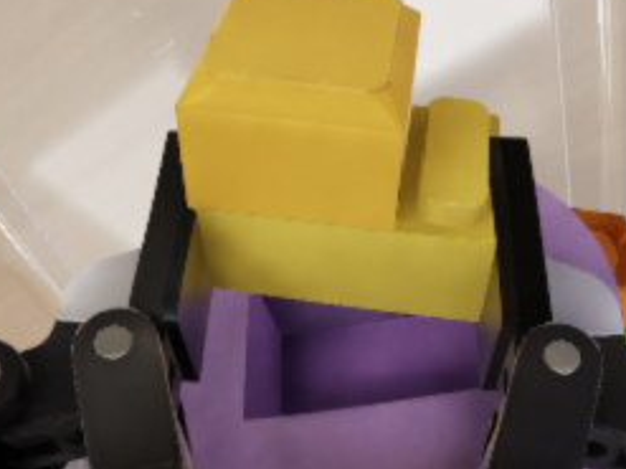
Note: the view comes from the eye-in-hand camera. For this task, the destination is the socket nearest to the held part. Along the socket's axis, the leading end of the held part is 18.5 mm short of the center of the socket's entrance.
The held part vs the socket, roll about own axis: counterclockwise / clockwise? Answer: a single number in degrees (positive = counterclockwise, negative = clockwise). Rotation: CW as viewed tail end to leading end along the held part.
-10
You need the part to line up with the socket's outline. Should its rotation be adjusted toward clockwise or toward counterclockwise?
It should be adjusted toward counterclockwise.
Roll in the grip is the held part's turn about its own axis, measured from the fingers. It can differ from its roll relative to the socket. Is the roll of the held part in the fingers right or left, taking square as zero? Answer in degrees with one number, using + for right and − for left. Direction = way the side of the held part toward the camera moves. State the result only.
-6
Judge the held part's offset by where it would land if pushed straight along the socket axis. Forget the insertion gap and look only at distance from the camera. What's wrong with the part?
Too far from the camera.
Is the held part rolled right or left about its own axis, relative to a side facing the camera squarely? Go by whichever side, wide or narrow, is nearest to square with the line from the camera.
left
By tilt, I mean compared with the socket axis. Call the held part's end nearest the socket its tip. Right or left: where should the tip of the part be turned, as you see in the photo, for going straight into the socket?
right
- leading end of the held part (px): (351, 237)
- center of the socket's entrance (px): (372, 325)
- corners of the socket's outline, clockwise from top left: (249, 274), (489, 234), (517, 381), (243, 420)
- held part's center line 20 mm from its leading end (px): (355, 152)
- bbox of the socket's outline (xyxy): [243, 234, 517, 420]
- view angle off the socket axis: 35°
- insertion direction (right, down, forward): [0.19, 0.69, 0.70]
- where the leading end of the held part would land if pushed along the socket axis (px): (371, 296)
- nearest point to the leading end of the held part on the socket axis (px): (351, 267)
